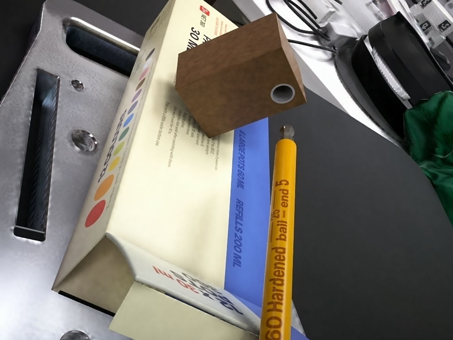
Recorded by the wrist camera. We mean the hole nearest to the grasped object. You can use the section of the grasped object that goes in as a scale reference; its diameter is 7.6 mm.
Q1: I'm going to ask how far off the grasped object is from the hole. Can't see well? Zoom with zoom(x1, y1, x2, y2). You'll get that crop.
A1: zoom(200, 80, 350, 230)
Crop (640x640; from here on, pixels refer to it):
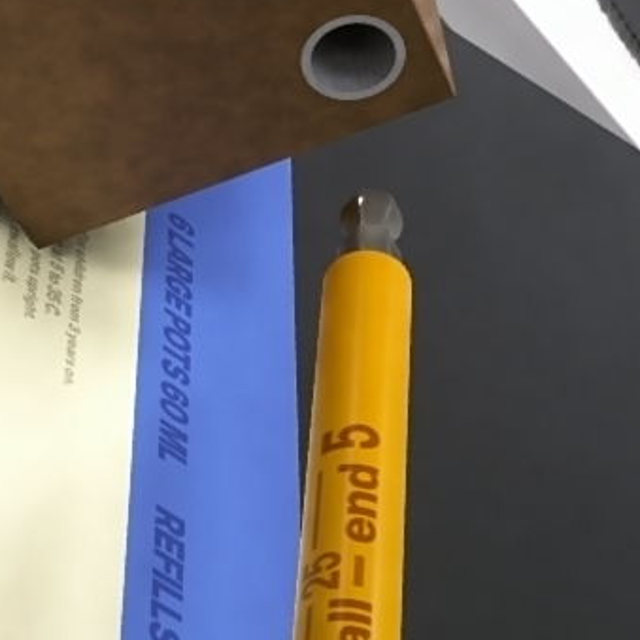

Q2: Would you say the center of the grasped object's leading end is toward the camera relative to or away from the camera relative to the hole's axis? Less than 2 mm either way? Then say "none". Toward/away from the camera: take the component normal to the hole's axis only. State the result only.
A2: none

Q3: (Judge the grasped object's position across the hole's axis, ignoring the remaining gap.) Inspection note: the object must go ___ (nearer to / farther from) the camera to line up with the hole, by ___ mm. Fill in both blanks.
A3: Farther from, 0.7 mm

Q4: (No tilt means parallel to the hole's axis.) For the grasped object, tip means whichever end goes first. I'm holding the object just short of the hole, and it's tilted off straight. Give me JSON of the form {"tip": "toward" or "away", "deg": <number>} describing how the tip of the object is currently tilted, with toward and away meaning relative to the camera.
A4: {"tip": "away", "deg": 7}

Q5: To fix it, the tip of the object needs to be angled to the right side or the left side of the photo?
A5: It needs to be angled to the left side.

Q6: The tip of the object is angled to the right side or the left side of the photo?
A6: It is angled to the right side.
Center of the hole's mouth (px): (353, 58)
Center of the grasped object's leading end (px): (372, 206)
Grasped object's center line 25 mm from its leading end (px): (360, 381)
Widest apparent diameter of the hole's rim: 86 px
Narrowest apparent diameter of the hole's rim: 68 px
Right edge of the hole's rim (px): (396, 50)
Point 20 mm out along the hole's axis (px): (374, 188)
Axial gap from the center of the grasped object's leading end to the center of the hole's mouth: 23.1 mm
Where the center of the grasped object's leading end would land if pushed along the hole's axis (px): (347, 53)
